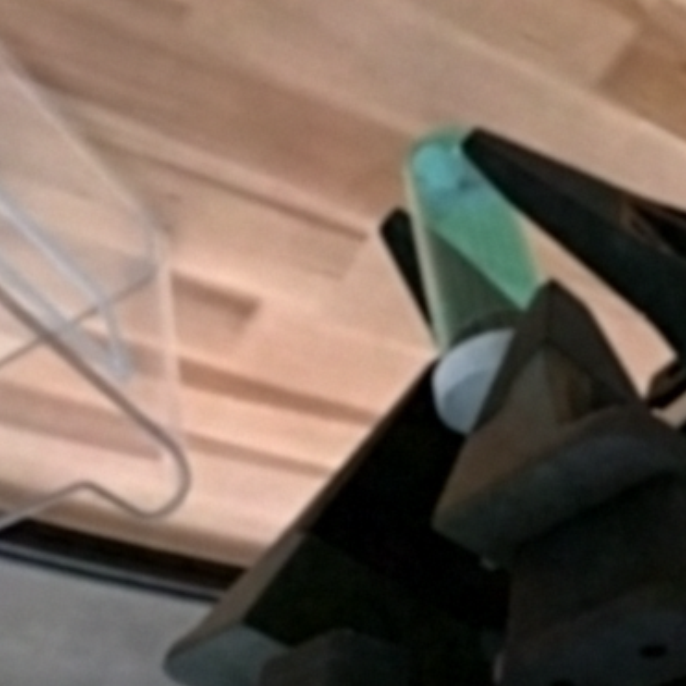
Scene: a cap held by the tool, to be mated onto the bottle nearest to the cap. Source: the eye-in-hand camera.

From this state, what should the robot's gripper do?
Swing the cap's back end 3.9 degrees to the right and 7.9 degrees toward the viewer, pivoting on its leading end. Shift the cap 2.5 mm toward the viewer. Then guide it straight on.

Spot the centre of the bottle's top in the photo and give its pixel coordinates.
(502, 351)

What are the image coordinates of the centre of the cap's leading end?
(505, 371)

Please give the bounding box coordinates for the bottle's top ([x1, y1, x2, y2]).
[442, 306, 562, 393]

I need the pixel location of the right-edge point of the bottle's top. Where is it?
(563, 335)

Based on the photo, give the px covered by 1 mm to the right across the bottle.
5.4

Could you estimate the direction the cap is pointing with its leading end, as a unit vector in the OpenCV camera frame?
[-0.11, -0.77, 0.63]

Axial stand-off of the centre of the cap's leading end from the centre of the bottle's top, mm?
2.5 mm

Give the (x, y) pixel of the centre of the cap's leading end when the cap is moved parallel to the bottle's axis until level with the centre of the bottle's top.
(502, 361)

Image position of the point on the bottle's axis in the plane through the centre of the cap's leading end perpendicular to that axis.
(505, 361)
